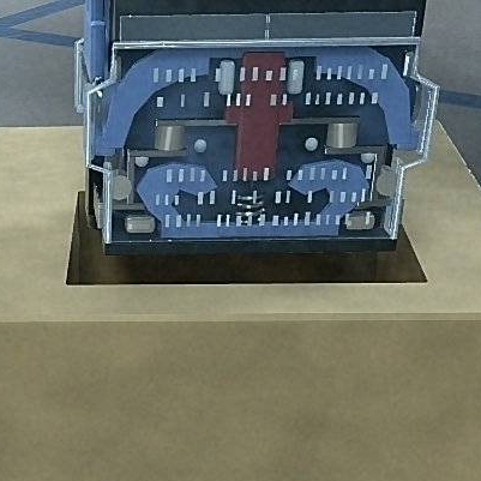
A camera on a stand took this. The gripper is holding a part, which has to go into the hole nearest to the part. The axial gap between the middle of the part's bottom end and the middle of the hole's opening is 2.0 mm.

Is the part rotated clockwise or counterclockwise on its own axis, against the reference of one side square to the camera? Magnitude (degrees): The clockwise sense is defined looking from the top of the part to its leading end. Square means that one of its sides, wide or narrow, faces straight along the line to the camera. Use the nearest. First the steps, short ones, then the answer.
Across its leading end, its midline runs from (86, 218) to (376, 214)
Square to the camera, that would run from (87, 212) to (380, 221)
So it's rolled about 9° counterclockwise
Answer: 9° counterclockwise
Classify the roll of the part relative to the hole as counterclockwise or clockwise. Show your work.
Across its leading end, its midline runs from (86, 218) to (376, 214)
Matched to the hole, that would run from (86, 215) to (379, 218)
So it's rolled about 5° counterclockwise
Answer: counterclockwise
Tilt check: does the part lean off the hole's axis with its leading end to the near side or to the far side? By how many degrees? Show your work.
Leading end at (231, 216)
20 mm back along its center line: (244, 34)
If it were straight, that would be at (240, 36)
The difference has a component of 2.3 px to the far side
At about 2.15 px/mm, that's 2.3 / 2.15 = 1.1 mm
Its top leans asin(1.1 / 20) = 3° that way, so its leading end points to the near side
Answer: 3° to the near side
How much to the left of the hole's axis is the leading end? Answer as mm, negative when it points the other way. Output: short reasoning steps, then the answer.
Leading end at (231, 216), hole at (236, 232)
Gap along the axis ≈ 2.0 mm
Pushed straight in, it lands at (230, 232)
Its miss has a component of 6.1 px left
Scale that way ≈ 8.57 px/mm
Offset = 6.1 / 8.57 = 0.7 mm
Answer: 0.7
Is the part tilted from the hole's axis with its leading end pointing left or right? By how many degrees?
1° left
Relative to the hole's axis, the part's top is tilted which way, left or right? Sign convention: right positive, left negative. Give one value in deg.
1
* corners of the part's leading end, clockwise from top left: (81, 185), (350, 181), (407, 252), (92, 257)
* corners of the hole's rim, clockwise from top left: (78, 191), (385, 187), (428, 282), (65, 285)
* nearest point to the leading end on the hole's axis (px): (237, 216)
